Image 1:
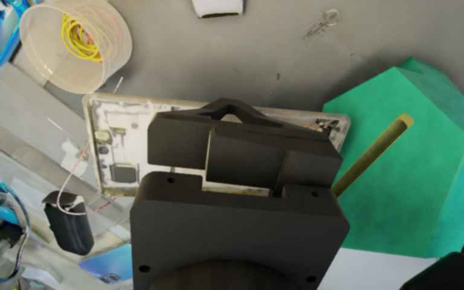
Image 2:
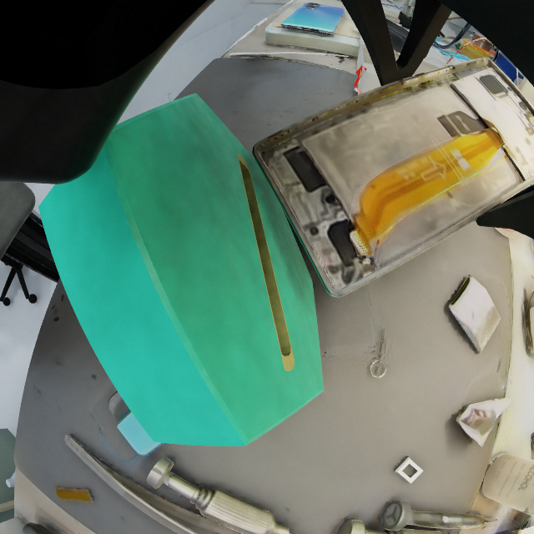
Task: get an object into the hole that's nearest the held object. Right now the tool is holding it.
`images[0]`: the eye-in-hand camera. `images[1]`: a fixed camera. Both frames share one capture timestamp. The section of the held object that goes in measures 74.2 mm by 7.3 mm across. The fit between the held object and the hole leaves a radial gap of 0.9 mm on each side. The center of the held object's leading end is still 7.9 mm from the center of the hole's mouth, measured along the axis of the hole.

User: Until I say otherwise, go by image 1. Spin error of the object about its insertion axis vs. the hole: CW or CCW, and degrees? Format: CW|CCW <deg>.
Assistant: CCW 13

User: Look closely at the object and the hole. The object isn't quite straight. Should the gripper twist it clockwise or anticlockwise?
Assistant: clockwise

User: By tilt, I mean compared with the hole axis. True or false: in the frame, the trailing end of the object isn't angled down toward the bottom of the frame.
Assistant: False

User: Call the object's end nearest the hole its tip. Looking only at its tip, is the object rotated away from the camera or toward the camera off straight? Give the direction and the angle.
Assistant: Toward the camera, 13°

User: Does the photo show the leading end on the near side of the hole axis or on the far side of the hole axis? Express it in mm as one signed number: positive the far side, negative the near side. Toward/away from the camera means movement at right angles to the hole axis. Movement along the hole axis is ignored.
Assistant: 18.3
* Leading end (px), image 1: (333, 162)
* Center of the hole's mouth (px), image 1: (362, 163)
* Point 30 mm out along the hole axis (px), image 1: (326, 160)
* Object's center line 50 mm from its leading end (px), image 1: (266, 158)
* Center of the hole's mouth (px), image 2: (262, 244)
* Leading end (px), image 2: (287, 217)
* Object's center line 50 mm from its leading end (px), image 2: (391, 164)
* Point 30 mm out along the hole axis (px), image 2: (345, 211)
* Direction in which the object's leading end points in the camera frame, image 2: [-0.88, 0.46, 0.15]
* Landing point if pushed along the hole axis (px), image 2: (269, 225)
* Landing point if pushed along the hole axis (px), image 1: (342, 162)

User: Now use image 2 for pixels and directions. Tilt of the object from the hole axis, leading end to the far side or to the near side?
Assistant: Near side

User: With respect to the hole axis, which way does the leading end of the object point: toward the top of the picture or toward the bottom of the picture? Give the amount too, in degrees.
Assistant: Down, 5°

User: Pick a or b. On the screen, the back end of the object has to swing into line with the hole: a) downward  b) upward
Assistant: a
